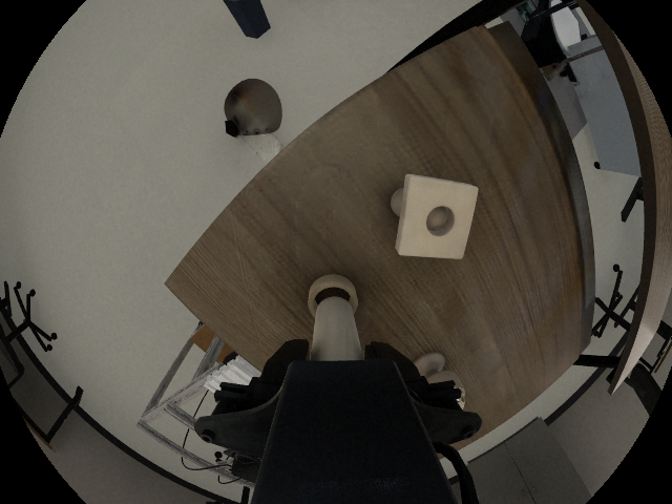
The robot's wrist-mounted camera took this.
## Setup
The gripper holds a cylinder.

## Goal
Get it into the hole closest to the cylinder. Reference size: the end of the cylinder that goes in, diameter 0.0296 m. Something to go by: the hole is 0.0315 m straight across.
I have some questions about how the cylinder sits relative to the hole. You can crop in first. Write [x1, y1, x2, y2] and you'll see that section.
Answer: [260, 260, 400, 400]
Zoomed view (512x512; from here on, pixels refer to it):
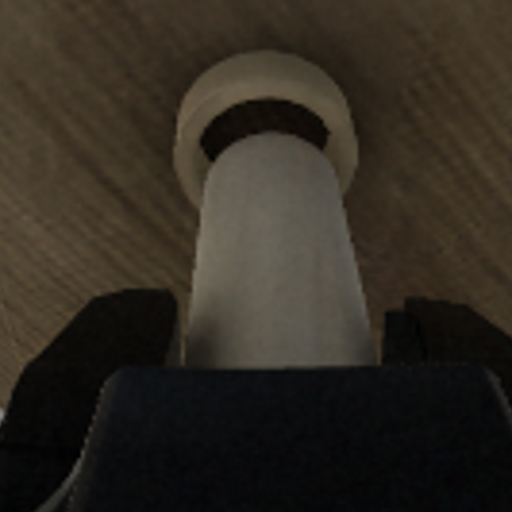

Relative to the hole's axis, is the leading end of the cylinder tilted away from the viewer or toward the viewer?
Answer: Away

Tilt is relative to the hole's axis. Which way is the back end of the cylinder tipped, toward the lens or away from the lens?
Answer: Toward the lens

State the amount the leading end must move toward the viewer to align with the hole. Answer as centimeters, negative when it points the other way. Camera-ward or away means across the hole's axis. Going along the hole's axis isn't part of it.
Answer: 0.3

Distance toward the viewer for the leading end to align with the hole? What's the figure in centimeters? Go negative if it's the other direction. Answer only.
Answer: 0.3
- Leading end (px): (271, 194)
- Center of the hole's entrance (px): (266, 162)
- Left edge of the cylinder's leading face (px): (204, 199)
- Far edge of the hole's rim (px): (271, 221)
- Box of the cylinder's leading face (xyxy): [204, 132, 338, 253]
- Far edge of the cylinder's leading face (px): (276, 253)
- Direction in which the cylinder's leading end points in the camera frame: [-0.05, -0.17, 0.98]
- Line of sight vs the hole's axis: 32°
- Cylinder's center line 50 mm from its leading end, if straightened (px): (284, 351)
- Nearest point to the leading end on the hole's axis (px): (268, 181)
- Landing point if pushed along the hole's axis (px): (269, 175)
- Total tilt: 10°
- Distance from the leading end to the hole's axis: 0.3 cm
